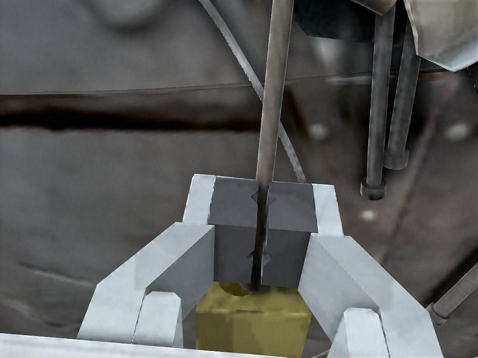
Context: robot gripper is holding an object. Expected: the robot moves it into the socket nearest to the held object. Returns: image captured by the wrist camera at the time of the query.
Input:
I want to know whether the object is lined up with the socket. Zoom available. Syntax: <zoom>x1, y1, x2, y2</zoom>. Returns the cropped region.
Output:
<zoom>150, 150, 330, 330</zoom>
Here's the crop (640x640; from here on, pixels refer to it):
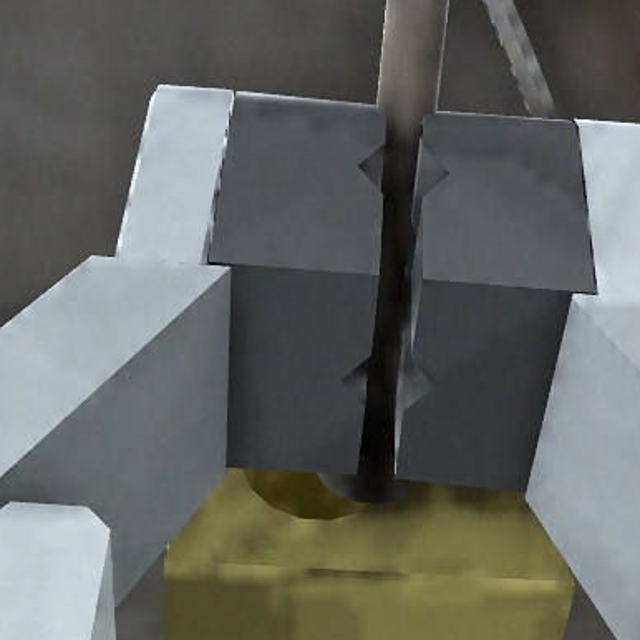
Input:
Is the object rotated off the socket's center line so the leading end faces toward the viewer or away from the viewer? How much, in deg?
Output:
8° toward
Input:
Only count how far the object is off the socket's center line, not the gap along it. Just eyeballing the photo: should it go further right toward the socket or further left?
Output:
It should go further left.
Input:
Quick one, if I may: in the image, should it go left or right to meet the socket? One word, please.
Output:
left
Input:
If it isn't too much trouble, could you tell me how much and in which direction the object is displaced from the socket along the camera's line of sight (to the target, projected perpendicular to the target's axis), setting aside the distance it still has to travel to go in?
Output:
3.3 mm toward the camera
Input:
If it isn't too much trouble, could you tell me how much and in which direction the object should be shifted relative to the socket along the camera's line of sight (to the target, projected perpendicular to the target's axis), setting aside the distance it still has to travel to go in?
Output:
3.3 mm away from the camera
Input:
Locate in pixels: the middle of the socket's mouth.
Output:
(316, 458)
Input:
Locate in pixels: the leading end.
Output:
(368, 466)
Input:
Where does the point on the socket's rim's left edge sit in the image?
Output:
(241, 449)
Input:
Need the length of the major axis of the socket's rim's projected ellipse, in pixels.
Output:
152
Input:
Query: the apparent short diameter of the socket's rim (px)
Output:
117
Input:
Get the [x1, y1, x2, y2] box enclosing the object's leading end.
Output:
[315, 430, 421, 504]
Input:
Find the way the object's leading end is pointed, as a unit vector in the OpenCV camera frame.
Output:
[-0.07, 0.88, 0.47]
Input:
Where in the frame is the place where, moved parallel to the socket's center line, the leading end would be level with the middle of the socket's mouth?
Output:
(364, 498)
